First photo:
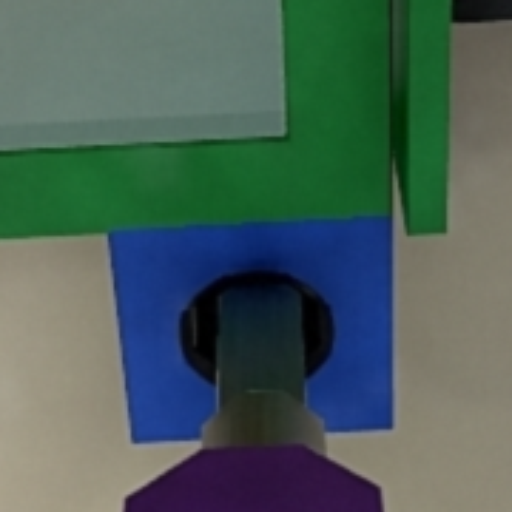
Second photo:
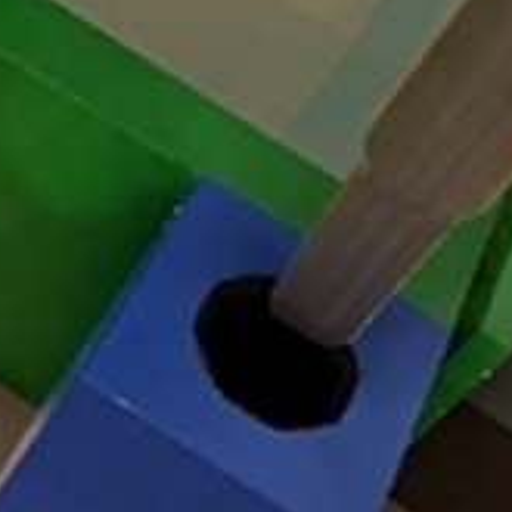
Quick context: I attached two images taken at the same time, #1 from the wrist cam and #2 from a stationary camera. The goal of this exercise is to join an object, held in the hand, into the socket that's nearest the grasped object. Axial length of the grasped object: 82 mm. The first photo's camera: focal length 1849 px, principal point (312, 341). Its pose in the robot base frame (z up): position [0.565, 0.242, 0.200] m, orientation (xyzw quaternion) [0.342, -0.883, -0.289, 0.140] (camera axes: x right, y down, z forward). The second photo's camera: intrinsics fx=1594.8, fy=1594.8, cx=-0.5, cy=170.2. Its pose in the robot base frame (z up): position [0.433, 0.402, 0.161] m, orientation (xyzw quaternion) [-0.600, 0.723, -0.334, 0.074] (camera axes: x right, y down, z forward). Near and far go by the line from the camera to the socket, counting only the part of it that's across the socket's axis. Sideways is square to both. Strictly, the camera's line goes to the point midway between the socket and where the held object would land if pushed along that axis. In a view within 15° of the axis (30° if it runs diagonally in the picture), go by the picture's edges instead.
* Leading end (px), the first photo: (260, 309)
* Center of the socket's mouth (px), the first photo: (256, 334)
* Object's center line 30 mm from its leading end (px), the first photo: (265, 499)
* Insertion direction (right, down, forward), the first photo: [-0.05, -0.61, 0.79]
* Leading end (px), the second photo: (307, 310)
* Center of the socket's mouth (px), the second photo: (277, 350)
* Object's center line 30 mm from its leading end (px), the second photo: (484, 95)
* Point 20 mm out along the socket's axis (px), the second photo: (384, 228)
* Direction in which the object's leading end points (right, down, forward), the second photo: [-0.31, 0.61, 0.73]
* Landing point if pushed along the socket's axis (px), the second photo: (299, 320)
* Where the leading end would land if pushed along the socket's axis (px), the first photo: (260, 299)

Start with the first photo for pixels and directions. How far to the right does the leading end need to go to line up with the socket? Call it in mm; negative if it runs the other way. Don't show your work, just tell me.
-0.5

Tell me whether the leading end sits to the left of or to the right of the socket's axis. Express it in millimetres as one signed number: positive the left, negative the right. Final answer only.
-0.5

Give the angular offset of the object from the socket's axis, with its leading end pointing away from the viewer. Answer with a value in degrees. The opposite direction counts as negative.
+3.2

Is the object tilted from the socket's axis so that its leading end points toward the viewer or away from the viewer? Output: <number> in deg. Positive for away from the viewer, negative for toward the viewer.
+3.2

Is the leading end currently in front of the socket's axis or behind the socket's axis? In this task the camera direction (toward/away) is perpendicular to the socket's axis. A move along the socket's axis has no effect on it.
In front

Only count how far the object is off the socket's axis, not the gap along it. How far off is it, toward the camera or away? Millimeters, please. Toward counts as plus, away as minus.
+4.4 mm
